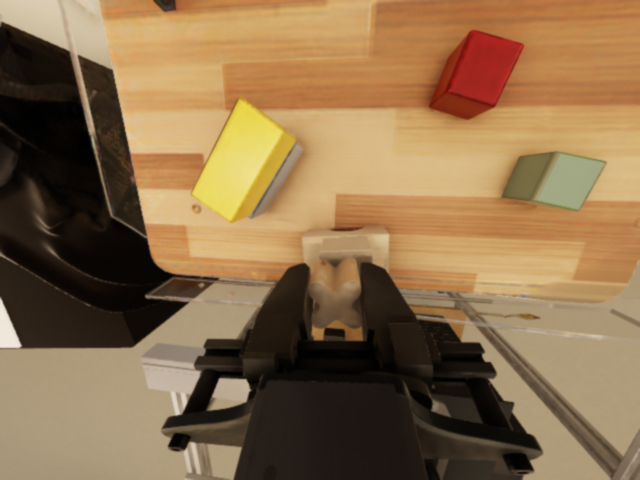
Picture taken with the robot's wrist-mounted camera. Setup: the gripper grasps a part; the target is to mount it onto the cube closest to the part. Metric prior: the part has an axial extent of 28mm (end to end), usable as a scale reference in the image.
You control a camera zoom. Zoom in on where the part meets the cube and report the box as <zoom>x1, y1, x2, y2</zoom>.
<zoom>240, 200, 390, 350</zoom>
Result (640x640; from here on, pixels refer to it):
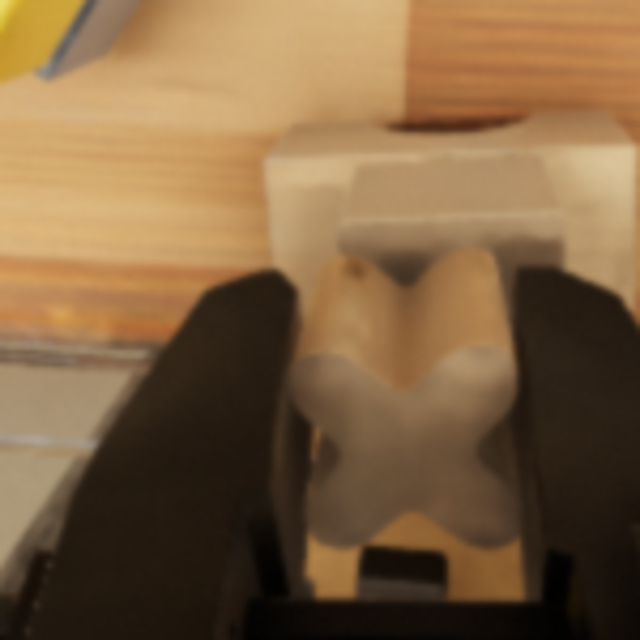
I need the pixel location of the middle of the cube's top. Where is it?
[454, 319]
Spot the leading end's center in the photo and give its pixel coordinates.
[410, 336]
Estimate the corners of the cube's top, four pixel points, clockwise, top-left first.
[334, 220], [567, 211], [570, 414], [351, 417]
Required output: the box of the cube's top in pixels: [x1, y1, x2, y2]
[334, 211, 570, 417]
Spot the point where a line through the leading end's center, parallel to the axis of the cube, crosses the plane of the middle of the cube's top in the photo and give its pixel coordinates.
[411, 328]
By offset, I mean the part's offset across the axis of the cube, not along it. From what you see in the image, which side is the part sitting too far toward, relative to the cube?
The left
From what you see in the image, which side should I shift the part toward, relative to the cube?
The right
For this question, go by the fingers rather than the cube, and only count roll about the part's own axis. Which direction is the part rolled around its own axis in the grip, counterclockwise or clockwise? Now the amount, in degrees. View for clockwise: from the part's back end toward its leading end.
Counterclockwise, 1.8 degrees
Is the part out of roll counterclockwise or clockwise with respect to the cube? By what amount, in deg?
Counterclockwise, 0.5 degrees
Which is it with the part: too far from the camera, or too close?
Too far from the camera, 1.7 mm.
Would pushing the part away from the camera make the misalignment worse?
Yes
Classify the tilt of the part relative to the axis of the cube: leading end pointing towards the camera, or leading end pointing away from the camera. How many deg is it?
Towards, 0.1 degrees
